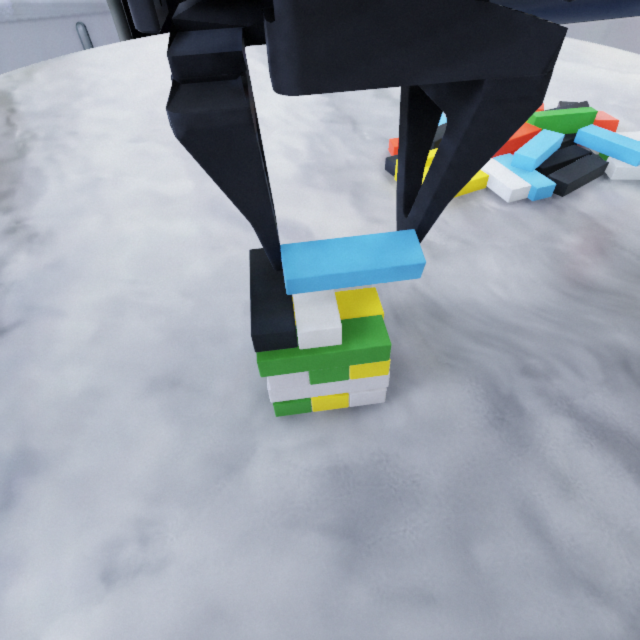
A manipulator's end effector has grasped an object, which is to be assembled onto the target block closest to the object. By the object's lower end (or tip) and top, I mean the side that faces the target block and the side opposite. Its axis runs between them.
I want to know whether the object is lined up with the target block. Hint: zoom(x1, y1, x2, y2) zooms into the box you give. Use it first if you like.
zoom(210, 140, 450, 380)
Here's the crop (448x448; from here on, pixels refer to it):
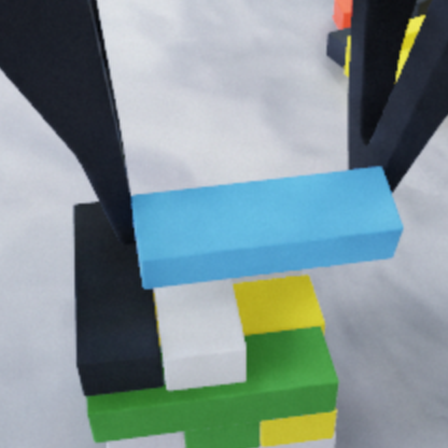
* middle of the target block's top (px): (274, 302)
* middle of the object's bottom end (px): (262, 242)
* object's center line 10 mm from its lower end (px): (266, 211)
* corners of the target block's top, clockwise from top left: (223, 283), (309, 272), (327, 323), (236, 335)
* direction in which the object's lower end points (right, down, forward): [-0.01, 0.50, 0.86]
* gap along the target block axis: 1.8 cm
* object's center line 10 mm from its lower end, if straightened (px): (263, 203)

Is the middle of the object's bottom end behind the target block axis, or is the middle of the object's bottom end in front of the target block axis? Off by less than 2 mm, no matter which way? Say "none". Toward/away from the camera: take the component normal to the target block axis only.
none

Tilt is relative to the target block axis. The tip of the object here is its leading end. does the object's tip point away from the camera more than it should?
yes

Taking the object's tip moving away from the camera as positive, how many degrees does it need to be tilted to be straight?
-12.9°

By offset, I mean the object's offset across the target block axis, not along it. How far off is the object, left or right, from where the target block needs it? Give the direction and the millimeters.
3 mm left

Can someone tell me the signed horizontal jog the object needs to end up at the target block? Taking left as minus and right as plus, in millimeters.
+3 mm

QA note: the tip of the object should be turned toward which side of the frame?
Right

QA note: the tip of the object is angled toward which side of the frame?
Left
